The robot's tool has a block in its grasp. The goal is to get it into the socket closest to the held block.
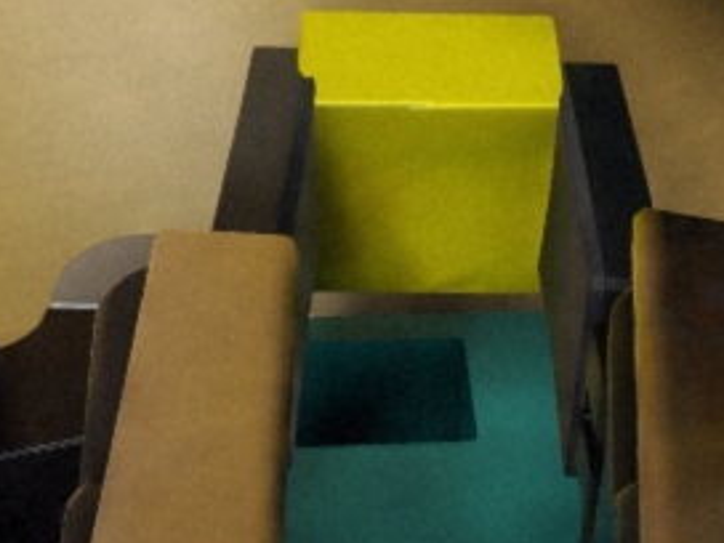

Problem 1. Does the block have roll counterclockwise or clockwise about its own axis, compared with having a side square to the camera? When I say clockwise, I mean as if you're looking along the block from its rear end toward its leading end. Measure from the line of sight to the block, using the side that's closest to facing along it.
Counterclockwise
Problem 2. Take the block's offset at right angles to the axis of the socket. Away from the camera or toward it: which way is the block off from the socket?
toward
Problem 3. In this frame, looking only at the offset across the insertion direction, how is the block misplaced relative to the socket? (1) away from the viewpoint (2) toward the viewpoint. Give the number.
2
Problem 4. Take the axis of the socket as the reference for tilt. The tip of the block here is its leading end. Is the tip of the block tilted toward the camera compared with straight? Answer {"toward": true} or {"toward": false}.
{"toward": false}
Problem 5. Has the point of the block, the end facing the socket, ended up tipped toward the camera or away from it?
Away from it
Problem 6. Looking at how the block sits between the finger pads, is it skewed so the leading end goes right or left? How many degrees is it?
0°
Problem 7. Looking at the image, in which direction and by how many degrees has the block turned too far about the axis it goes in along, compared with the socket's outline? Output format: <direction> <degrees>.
clockwise 3
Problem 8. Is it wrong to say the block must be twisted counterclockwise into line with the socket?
No
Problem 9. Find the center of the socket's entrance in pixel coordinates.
(356, 390)
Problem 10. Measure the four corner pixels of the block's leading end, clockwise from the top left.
(305, 197), (530, 199), (541, 296), (299, 294)
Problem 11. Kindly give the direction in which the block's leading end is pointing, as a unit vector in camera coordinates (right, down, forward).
[-0.05, 0.72, 0.69]
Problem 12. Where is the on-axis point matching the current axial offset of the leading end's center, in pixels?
(357, 223)
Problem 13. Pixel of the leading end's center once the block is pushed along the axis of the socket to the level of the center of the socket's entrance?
(413, 413)
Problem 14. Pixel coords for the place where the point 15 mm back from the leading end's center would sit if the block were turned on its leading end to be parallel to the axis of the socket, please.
(424, 134)
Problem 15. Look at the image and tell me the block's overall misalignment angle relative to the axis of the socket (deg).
4
